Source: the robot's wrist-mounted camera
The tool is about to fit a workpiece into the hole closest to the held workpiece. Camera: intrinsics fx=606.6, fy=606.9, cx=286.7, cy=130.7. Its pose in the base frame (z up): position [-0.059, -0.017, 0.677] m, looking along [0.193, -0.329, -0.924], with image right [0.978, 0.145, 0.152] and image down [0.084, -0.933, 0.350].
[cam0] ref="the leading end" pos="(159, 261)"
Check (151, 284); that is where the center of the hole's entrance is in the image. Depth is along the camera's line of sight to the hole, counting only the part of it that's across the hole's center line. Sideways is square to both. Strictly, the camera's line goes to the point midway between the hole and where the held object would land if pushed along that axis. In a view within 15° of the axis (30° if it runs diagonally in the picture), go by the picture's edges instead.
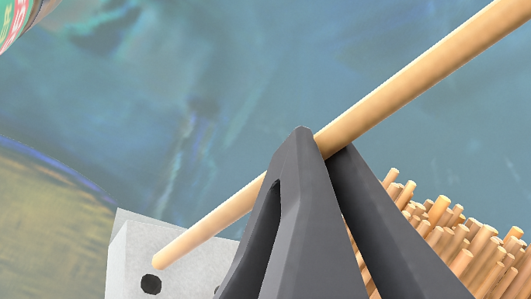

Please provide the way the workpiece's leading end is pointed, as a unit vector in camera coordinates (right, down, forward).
[-0.46, 0.38, 0.80]
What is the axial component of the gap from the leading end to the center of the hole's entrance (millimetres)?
17 mm
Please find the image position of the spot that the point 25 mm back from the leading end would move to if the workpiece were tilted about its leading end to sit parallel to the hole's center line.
(183, 232)
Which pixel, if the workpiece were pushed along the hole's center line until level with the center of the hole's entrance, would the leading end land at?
(145, 279)
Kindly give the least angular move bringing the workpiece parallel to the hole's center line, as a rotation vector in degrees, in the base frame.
[-16, 6, 0]
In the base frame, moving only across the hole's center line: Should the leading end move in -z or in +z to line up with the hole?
+z
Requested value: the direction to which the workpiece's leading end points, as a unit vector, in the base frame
[-0.27, -0.69, -0.67]
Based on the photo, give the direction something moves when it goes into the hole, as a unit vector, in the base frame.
[-0.33, -0.84, -0.43]
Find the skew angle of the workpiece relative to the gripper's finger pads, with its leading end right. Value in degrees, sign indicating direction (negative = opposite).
0
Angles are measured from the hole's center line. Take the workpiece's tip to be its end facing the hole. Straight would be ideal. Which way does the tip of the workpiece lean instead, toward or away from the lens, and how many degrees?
Away from the lens, 16°
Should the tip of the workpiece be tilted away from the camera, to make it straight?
No
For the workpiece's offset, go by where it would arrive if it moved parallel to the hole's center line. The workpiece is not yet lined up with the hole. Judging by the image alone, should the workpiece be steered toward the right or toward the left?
Toward the right
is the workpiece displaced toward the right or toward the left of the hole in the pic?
toward the left
